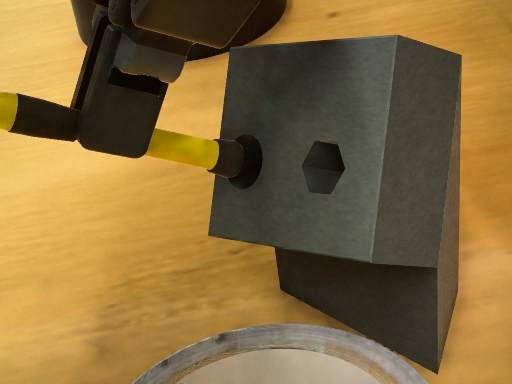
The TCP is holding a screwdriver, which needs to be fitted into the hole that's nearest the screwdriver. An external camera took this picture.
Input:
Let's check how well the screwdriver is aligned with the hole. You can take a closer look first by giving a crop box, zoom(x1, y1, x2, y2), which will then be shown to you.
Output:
zoom(110, 60, 290, 240)
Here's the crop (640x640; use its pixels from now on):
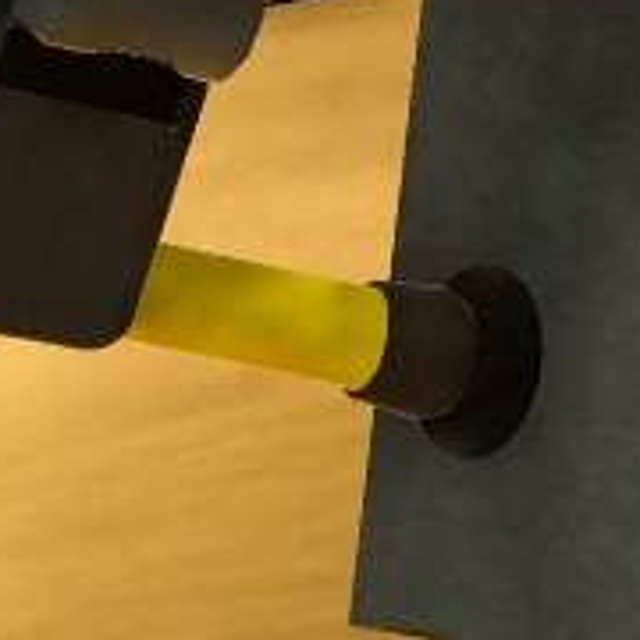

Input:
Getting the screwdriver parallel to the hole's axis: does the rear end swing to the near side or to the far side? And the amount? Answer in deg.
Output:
near side, 14 deg

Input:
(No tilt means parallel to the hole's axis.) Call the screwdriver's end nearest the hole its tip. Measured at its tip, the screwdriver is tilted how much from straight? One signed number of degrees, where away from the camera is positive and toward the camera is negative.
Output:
-14°

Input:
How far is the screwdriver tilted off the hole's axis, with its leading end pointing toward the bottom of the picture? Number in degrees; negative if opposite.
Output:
3

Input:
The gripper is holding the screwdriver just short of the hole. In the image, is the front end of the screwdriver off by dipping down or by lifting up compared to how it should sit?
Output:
down
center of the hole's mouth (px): [475, 361]
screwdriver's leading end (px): [448, 357]
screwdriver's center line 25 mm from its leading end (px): [205, 305]
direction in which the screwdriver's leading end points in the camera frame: [0.87, 0.17, 0.47]
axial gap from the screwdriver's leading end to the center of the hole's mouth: 3 mm
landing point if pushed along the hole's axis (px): [472, 360]
